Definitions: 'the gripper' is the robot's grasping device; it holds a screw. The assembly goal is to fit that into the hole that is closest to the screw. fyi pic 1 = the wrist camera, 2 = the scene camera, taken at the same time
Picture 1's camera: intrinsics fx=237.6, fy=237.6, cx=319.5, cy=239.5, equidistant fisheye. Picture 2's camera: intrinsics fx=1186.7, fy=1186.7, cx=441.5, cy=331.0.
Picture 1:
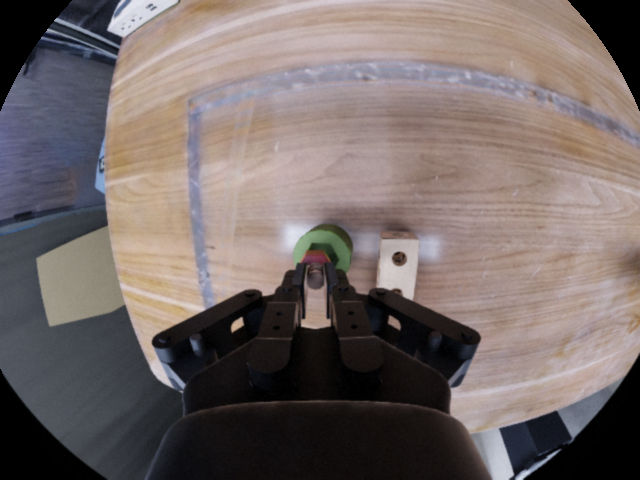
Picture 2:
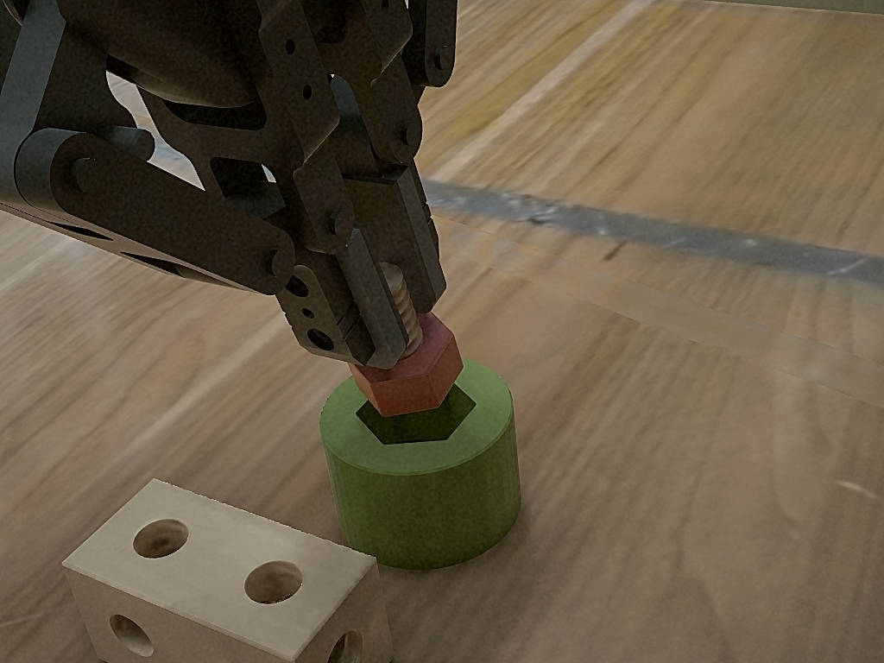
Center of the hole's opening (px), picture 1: (321, 258)
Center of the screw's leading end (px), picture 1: (315, 264)
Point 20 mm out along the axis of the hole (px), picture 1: (315, 267)
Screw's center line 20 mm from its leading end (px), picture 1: (315, 274)
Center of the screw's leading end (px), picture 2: (410, 377)
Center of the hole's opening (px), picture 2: (415, 408)
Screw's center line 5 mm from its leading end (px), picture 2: (405, 363)
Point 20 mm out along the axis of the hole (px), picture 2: (405, 339)
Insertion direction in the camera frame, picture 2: [0.10, 0.82, 0.56]
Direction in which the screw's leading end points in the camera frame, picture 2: [0.22, 0.69, 0.69]
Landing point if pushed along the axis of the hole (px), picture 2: (413, 398)
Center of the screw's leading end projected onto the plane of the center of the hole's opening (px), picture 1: (317, 261)
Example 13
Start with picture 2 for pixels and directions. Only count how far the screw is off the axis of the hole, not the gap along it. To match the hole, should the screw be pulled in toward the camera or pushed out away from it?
Pulled in
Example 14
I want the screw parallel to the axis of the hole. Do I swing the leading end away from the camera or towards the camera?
Towards
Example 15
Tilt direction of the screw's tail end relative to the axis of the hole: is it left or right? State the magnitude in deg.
8.2 degrees left
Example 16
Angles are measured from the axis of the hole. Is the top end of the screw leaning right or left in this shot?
Left.
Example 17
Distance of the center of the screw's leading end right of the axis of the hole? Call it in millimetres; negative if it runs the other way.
0
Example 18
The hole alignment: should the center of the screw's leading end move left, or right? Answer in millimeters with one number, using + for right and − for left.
0
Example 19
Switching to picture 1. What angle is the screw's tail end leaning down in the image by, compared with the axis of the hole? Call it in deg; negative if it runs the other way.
0.7
